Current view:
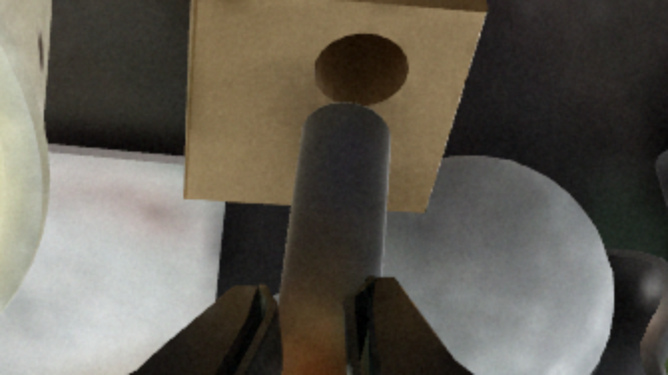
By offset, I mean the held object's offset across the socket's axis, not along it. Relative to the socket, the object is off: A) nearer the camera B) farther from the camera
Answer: B
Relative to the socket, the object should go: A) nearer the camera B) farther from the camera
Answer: A
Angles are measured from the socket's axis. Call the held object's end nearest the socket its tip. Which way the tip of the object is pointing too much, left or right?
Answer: It points too much to the right.
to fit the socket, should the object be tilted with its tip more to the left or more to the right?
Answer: left
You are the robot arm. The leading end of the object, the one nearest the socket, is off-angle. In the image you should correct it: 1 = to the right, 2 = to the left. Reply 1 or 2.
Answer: 2
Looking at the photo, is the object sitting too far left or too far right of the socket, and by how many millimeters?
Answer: Too far left, 3.0 mm
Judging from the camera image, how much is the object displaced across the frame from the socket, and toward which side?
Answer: 3.0 mm toward the left
